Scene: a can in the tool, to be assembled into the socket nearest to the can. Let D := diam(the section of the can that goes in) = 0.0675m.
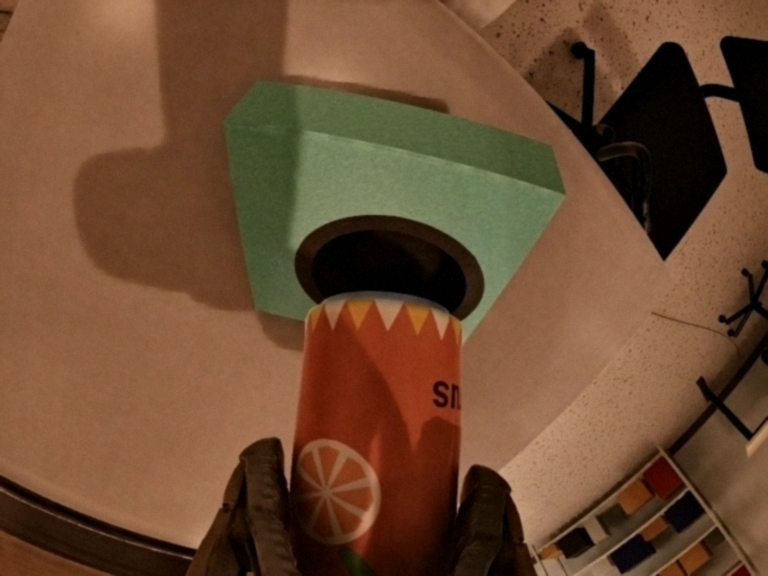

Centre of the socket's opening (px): (387, 285)
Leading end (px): (384, 311)
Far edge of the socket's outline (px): (381, 324)
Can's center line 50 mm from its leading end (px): (377, 428)
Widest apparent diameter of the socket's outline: 156 px
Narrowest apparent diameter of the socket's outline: 94 px
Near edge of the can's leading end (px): (390, 289)
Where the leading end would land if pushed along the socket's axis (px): (388, 292)
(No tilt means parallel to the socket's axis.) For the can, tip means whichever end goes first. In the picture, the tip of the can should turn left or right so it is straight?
right
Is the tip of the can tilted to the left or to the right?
The tip is tilted to the left.
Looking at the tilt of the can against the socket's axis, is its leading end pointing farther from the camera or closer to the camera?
Closer
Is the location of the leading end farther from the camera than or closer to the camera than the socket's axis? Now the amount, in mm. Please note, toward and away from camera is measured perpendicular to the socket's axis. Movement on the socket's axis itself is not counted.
Farther, 5.1 mm
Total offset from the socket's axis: 5.2 mm
